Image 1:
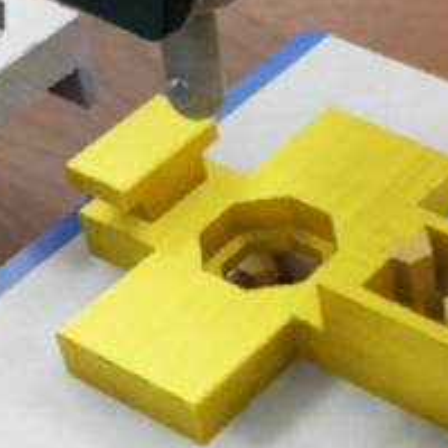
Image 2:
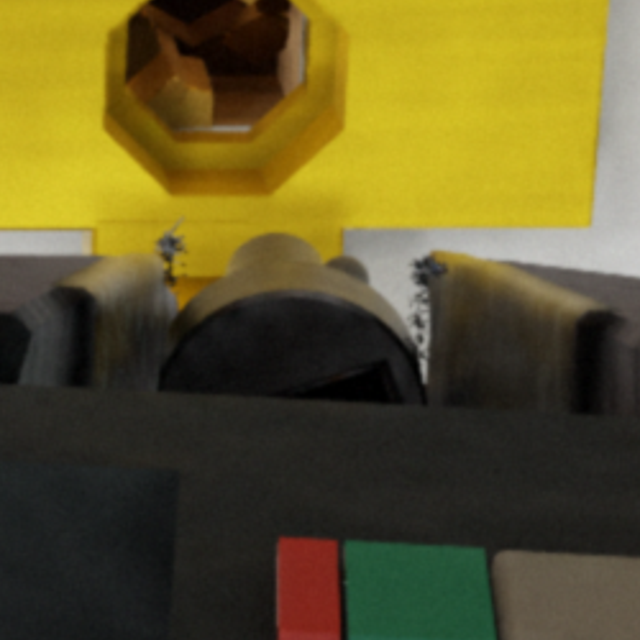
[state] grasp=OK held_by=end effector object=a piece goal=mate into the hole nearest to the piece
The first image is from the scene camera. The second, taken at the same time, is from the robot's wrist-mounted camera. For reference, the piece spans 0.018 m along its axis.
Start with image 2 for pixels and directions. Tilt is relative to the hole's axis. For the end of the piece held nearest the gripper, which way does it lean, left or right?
left
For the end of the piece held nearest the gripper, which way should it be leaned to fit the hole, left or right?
right
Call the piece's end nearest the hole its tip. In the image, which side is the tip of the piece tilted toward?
Right
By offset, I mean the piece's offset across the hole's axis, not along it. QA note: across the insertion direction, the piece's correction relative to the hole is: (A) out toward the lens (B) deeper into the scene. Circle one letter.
A
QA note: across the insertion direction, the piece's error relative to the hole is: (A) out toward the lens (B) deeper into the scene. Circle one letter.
B
